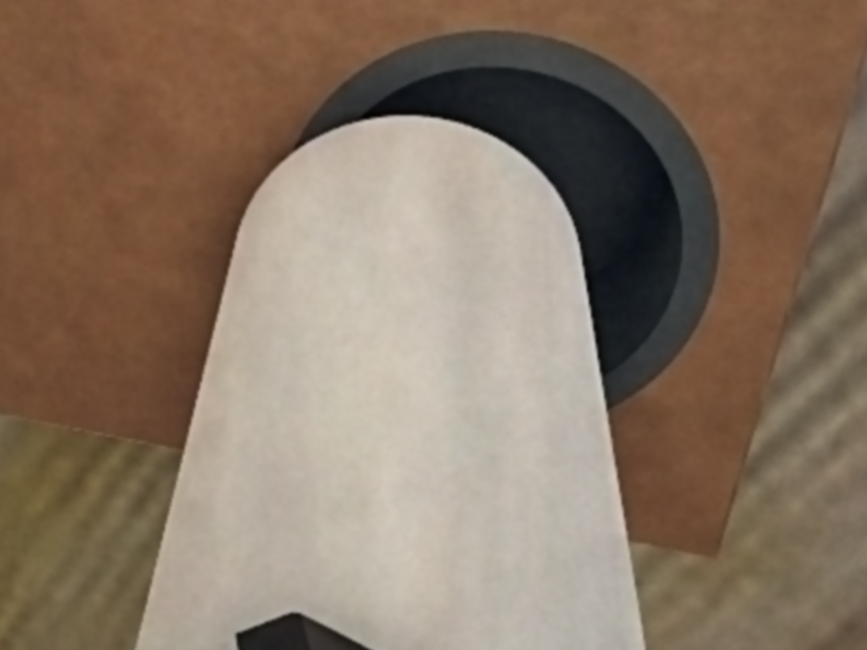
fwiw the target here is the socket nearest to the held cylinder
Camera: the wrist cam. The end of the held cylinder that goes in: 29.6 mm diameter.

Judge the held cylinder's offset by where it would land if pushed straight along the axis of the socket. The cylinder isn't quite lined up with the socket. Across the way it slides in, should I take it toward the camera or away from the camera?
toward
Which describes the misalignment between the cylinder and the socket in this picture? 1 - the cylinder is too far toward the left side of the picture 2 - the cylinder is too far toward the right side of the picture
1
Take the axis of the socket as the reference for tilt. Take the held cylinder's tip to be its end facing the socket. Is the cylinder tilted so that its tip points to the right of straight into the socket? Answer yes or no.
no
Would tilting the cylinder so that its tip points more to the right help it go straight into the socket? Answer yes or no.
yes
